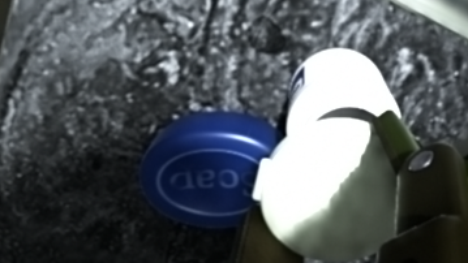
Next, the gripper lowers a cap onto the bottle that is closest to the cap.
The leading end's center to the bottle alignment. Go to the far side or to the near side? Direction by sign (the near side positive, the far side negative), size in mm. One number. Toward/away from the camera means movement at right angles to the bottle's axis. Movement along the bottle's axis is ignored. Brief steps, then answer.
Leading end at [337, 186], bottle at [347, 147]
Gap along the axis ≈ 46.9 mm
Pushed straight on, it lands at [328, 125]
Its miss has a component of 25.0 px to the near side
Scale that way ≈ 2.36 px/mm
Offset = 25.0 / 2.36 = 10.6 mm
Answer: -10.6

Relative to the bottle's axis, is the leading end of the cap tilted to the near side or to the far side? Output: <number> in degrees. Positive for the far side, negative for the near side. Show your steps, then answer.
If it were straight, the cap would be seen about 30° from end-on
It's seen about 31° from end-on
Its tail end leans 31 - 30 = 1° to the far side, so its leading end points to the near side
Answer: -1
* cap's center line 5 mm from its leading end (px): [338, 195]
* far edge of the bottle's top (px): [354, 187]
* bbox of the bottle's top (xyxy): [300, 102, 395, 188]
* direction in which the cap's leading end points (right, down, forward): [-0.05, -0.42, 0.90]
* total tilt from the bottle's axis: 0°
